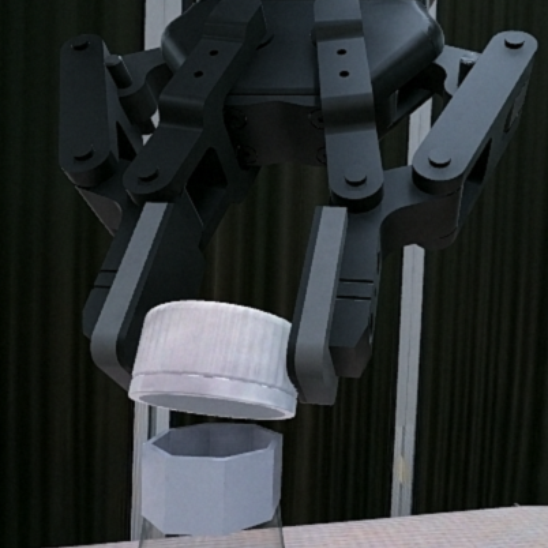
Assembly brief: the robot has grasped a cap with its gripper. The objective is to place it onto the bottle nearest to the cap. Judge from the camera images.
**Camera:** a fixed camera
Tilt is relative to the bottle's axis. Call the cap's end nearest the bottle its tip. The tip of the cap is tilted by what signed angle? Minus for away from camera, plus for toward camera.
+20°
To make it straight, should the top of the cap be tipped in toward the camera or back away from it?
It should be tipped 20 degrees in toward the camera.
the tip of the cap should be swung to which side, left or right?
right
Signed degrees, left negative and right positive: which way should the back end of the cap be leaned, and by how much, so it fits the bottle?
-8°
